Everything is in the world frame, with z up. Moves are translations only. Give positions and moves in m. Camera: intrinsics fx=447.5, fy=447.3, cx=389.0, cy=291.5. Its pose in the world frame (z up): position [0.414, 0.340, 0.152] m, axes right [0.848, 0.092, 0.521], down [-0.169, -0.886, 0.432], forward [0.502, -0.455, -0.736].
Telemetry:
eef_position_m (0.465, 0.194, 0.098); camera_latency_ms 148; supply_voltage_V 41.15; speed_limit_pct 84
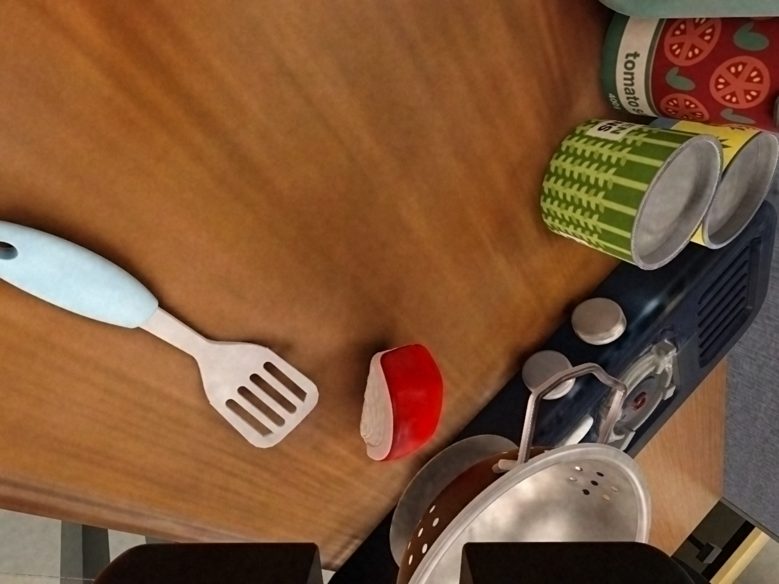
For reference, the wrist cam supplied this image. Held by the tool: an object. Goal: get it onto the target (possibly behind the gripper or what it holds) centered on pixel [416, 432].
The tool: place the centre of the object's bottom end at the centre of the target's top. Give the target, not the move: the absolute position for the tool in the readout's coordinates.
(0.471, 0.194, 0.059)
